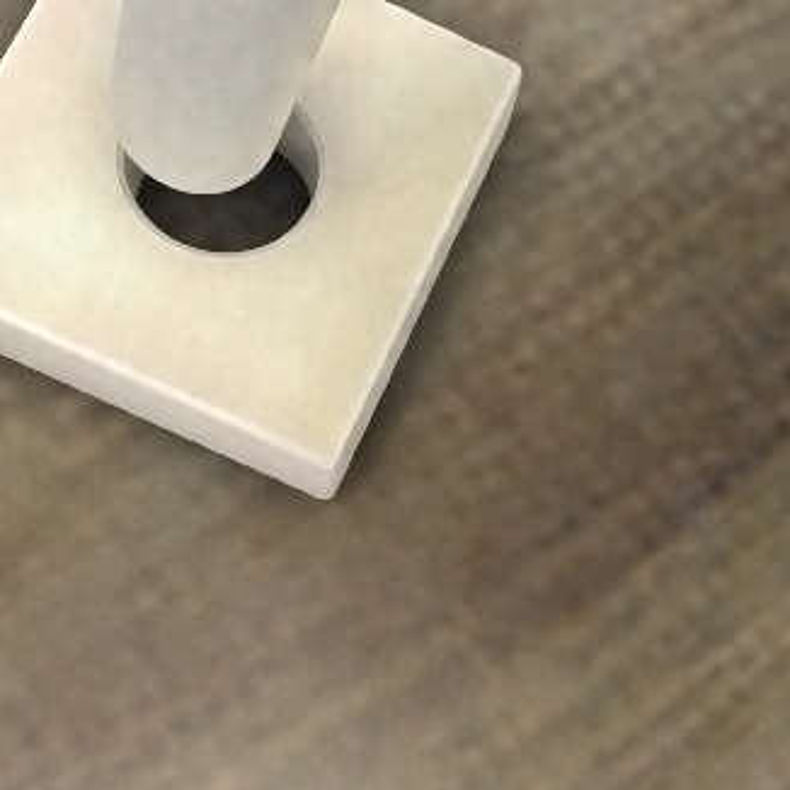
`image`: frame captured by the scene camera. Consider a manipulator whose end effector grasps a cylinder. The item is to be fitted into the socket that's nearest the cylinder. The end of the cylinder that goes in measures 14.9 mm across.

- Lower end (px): [195, 110]
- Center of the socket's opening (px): [222, 162]
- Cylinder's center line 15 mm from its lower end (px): [218, 32]
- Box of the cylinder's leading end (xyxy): [108, 25, 279, 194]
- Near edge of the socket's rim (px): [228, 250]
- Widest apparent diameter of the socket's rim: 193 px
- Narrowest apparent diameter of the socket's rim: 170 px
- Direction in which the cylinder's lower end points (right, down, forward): [-0.31, 0.01, 0.95]
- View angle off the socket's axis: 32°
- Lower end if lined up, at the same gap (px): [220, 131]
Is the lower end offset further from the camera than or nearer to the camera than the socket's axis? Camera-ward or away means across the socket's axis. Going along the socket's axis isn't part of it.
Further
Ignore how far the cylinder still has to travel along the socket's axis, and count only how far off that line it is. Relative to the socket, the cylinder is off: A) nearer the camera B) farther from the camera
B
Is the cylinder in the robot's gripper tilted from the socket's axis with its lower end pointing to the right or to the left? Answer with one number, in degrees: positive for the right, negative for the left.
-9
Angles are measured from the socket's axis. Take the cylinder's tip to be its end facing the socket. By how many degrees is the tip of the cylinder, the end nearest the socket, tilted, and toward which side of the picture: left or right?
9° to the left
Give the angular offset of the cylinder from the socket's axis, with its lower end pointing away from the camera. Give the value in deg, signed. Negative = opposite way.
11
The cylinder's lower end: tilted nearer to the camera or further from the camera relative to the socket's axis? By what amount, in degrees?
Further, 11°
